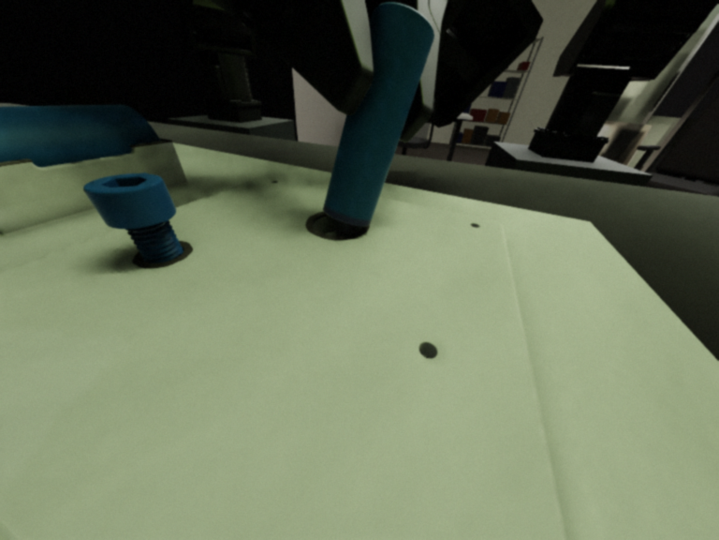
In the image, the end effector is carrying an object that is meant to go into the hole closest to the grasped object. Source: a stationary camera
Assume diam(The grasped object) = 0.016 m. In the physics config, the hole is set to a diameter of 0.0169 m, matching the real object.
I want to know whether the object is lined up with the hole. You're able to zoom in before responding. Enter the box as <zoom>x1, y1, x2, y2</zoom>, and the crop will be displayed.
<zoom>110, 0, 520, 410</zoom>
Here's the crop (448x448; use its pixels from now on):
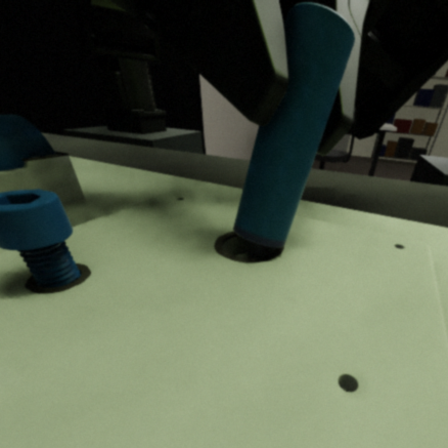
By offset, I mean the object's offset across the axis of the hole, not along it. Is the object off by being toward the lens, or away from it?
Toward the lens, 2.7 mm.
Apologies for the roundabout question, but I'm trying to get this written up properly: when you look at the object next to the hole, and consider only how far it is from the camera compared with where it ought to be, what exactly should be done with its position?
Move it farther from the camera
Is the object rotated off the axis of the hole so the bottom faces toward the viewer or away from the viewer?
toward
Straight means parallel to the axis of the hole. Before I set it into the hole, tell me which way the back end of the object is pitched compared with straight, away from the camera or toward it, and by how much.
Away from the camera by 12.3°
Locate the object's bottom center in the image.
[259, 238]
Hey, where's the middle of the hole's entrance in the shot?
[249, 244]
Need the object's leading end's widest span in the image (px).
54
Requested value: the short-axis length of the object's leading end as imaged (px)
12
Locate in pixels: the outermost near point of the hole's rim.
[248, 257]
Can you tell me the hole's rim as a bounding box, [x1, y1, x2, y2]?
[221, 232, 276, 257]
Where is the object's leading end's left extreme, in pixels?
[232, 229]
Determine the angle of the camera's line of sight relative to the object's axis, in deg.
77.8
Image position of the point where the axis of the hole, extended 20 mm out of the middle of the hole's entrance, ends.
[249, 176]
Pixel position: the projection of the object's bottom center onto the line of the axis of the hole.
[249, 233]
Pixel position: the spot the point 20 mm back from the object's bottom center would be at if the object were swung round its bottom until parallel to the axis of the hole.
[261, 164]
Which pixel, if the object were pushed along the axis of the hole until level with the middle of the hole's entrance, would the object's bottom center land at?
[258, 248]
